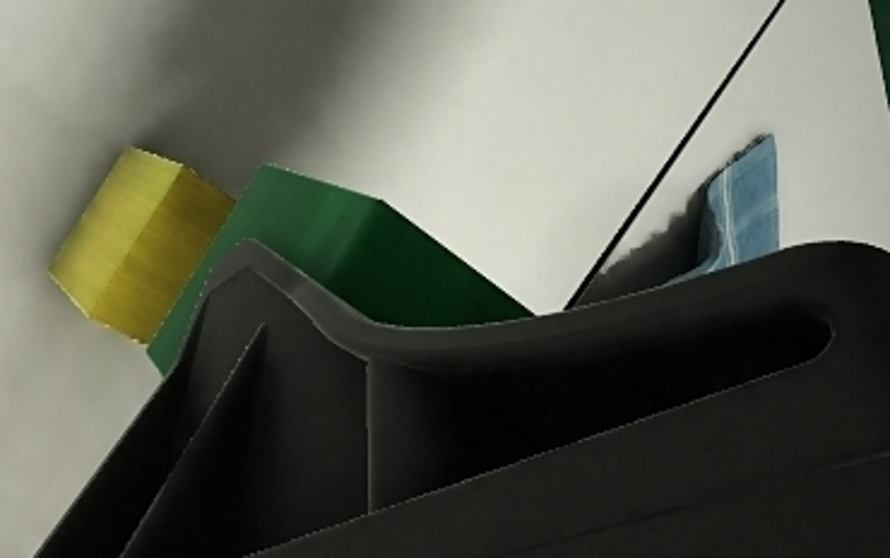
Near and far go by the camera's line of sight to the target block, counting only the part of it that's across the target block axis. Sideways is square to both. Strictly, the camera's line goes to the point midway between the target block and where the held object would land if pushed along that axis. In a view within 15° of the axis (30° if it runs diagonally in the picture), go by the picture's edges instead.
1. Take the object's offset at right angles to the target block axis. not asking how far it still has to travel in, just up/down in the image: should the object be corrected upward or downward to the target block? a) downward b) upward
a

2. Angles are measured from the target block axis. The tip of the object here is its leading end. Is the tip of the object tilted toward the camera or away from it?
away

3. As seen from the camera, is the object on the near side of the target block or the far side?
near

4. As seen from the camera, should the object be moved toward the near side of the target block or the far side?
far

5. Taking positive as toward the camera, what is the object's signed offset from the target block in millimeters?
+4.6 mm
